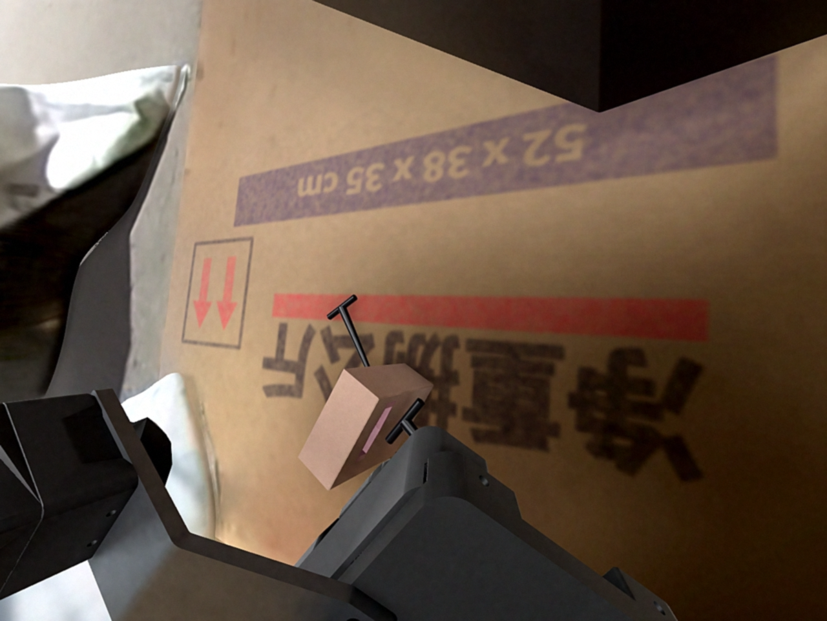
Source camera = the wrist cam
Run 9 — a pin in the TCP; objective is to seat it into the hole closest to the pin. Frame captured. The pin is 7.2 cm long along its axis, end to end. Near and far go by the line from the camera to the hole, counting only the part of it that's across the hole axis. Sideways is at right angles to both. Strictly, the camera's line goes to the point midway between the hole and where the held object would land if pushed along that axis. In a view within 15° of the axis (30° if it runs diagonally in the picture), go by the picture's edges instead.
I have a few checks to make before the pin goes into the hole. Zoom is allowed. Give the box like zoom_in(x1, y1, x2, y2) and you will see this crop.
zoom_in(320, 320, 470, 470)
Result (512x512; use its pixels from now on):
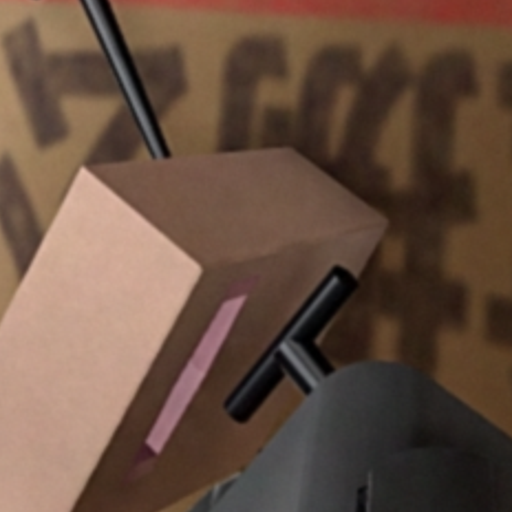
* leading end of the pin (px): (280, 332)
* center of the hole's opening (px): (190, 380)
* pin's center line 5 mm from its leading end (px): (301, 358)
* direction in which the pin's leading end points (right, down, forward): [-0.63, -0.61, 0.48]
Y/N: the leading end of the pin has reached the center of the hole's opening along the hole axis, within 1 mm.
no
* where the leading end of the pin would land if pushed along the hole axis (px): (241, 300)
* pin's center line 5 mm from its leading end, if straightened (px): (305, 354)
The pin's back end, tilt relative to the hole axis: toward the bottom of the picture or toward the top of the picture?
down
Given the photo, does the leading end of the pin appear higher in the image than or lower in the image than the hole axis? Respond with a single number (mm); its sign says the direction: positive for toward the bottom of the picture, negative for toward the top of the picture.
-13.7
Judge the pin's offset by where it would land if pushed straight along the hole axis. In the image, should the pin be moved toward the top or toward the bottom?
Bottom
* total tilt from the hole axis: 10 degrees
